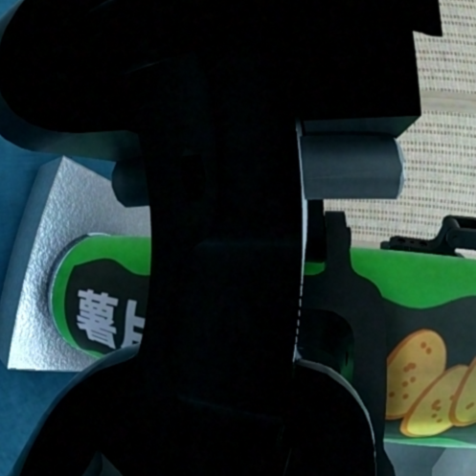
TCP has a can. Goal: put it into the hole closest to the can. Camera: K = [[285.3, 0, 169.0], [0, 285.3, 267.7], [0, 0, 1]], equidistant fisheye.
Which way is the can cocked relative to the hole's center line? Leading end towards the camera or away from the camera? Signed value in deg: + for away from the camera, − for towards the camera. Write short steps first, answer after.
Leading end at [98, 294]
50 mm back along its center line: [170, 309]
If it were straight, that would be at [162, 314]
The difference has a component of 6.2 px away from the camera
At about 1.39 px/mm, that's 6.2 / 1.39 = 4.5 mm
Its tail end leans asin(4.5 / 50) = 5° that way, so its leading end points towards the camera
So: -5
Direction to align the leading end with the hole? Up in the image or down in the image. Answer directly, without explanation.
up
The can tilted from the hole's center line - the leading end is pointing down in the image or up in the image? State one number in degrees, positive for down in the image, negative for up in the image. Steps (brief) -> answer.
Leading end at [98, 294]
50 mm back along its center line: [170, 309]
If it were straight, that would be at [162, 314]
The difference has a component of 6.7 px up in the image
At about 2.2 px/mm, that's 6.7 / 2.2 = 3.0 mm
Its tail end leans asin(3.0 / 50) = 3° that way, so its leading end points down in the image
So: +3
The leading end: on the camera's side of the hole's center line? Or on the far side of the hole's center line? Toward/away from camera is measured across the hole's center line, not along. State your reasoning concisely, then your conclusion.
Leading end at [98, 294], hole at [96, 289]
Gap along the axis ≈ 11.0 mm
Pushed straight in, it lands at [87, 290]
Its miss has a component of 7.6 px towards the camera
Scale that way ≈ 1.33 px/mm
Offset = 7.6 / 1.33 = 5.7 mm
So: camera's side
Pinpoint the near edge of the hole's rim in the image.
[48, 273]
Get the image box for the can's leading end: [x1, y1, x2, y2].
[48, 234, 136, 350]
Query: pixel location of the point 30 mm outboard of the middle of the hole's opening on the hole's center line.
[128, 298]
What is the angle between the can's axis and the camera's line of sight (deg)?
42 degrees
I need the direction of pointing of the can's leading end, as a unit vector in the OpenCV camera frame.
[-0.82, -0.09, 0.57]
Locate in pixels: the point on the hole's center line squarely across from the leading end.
[106, 292]
